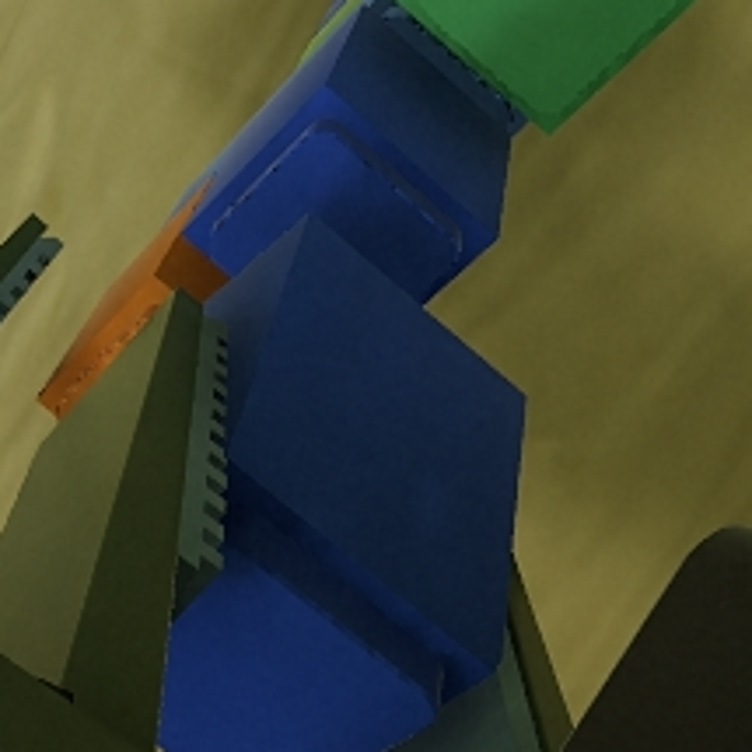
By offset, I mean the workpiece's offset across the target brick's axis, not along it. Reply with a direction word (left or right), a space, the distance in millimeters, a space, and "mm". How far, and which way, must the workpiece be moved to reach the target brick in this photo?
left 4.4 mm
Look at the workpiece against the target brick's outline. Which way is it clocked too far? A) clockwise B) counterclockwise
A
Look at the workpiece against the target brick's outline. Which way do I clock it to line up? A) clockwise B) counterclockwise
B
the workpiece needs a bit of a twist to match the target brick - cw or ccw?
ccw
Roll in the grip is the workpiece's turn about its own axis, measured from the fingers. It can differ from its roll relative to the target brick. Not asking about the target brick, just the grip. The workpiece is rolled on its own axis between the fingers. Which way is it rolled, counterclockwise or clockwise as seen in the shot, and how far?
Clockwise, 2°
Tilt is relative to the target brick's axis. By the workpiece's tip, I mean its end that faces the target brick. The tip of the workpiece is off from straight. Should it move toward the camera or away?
away
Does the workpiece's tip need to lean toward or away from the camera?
It needs to lean away from the camera.
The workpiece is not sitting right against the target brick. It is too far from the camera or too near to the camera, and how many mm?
Too near to the camera, by 3.8 mm.
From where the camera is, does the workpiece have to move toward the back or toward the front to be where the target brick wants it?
back
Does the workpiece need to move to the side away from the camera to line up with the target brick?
Yes
